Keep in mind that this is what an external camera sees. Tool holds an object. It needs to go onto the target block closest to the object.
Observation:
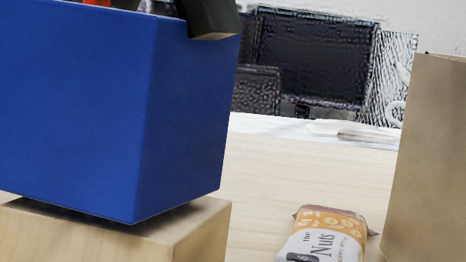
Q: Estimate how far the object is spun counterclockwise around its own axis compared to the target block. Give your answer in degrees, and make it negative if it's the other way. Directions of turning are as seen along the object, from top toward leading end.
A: -7

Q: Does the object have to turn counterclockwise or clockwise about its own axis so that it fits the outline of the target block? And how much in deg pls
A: 7° counterclockwise

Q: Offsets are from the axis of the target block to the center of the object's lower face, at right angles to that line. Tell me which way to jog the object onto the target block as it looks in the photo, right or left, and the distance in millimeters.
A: Right, 6.6 millimeters

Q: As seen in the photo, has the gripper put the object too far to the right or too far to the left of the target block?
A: It has put it too far to the left.

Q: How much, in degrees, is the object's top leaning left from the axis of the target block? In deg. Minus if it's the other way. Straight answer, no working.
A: 0

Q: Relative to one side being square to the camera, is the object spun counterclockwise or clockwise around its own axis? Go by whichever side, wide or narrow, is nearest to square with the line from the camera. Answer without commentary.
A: Clockwise
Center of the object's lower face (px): (104, 186)
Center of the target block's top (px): (126, 202)
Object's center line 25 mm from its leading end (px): (113, 102)
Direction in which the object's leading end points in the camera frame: [-0.15, 0.98, 0.15]
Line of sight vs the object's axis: 75°

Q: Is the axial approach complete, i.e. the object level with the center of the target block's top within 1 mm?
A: No
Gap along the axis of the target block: 4.5 mm
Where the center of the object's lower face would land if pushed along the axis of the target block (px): (102, 201)
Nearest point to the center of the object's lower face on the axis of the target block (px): (127, 187)
